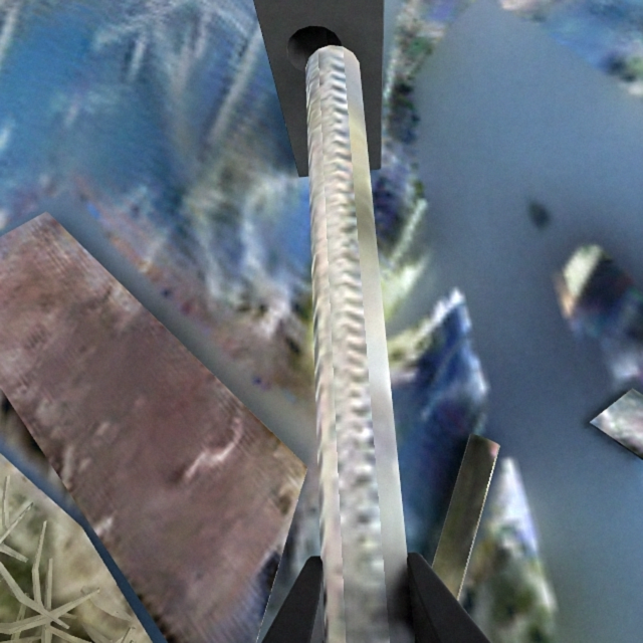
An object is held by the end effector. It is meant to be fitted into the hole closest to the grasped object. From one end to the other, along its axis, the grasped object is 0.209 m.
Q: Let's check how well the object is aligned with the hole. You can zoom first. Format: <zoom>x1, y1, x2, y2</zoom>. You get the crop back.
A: <zoom>210, 0, 540, 330</zoom>
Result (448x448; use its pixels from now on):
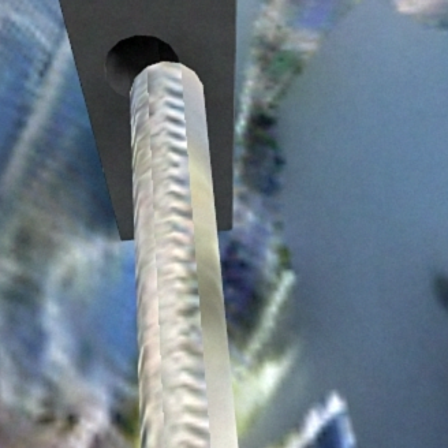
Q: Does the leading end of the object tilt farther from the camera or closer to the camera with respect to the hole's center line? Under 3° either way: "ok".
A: Farther
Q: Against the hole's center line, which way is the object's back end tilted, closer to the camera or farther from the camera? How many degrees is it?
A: Closer, 6.5°
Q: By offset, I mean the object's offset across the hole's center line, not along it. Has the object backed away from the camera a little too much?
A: No
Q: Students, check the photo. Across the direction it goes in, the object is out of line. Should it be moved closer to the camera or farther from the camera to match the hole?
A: Farther
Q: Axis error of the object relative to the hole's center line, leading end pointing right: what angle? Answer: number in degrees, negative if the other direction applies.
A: 0.2
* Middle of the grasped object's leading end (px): [166, 95]
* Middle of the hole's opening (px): [141, 69]
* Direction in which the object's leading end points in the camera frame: [-0.03, -0.91, 0.41]
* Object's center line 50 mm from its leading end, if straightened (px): [178, 275]
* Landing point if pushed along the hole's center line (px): [164, 61]
